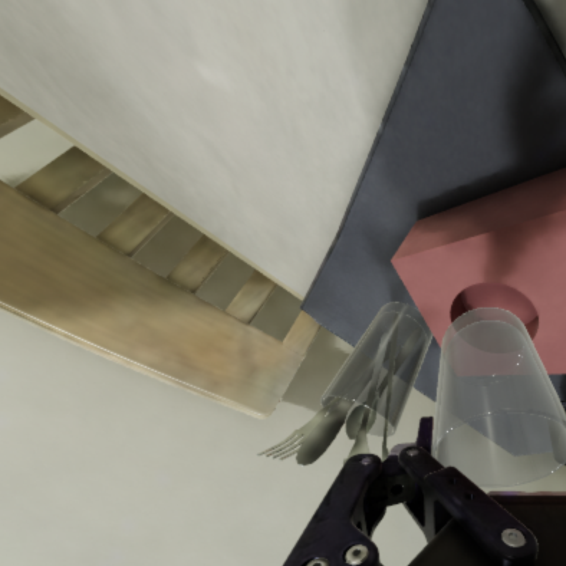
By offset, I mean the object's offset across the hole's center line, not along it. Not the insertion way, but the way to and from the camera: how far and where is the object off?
6 mm too far from the camera

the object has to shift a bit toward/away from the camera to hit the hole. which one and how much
toward, 6 mm

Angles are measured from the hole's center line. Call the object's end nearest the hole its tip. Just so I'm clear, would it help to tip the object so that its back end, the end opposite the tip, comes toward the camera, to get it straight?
No

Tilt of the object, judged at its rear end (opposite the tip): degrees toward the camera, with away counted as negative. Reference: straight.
15°

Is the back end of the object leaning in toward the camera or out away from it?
toward

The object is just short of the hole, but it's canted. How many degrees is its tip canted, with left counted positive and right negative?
+16°

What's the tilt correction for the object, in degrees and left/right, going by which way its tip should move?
16° right

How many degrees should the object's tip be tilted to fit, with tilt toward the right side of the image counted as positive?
16°
